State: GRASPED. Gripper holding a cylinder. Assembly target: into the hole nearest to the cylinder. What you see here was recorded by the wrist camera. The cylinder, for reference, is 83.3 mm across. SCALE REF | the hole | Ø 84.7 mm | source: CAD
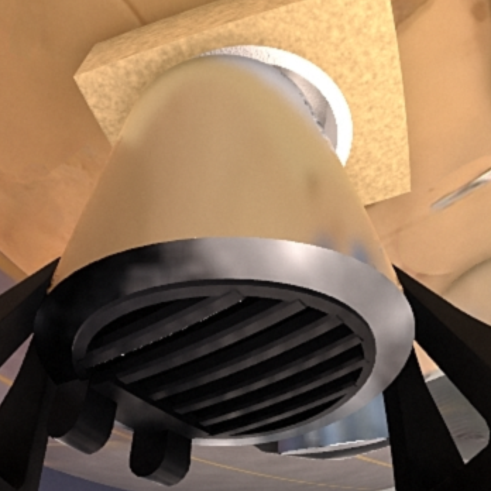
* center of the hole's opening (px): [244, 148]
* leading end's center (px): [222, 149]
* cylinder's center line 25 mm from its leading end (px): [222, 180]
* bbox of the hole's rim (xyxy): [150, 62, 337, 215]
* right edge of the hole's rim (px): [337, 142]
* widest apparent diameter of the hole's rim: 188 px
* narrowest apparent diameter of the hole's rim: 153 px
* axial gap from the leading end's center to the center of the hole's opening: 7.2 mm
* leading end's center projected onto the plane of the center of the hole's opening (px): [222, 139]
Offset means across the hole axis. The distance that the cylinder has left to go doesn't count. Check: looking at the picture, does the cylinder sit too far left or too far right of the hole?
Too far left
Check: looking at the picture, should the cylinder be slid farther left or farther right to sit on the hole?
Farther right
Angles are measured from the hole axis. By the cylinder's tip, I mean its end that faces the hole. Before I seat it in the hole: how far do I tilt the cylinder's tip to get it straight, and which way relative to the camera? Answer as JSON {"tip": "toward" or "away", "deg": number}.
{"tip": "toward", "deg": 9}
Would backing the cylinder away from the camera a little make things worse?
No
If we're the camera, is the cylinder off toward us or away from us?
toward us
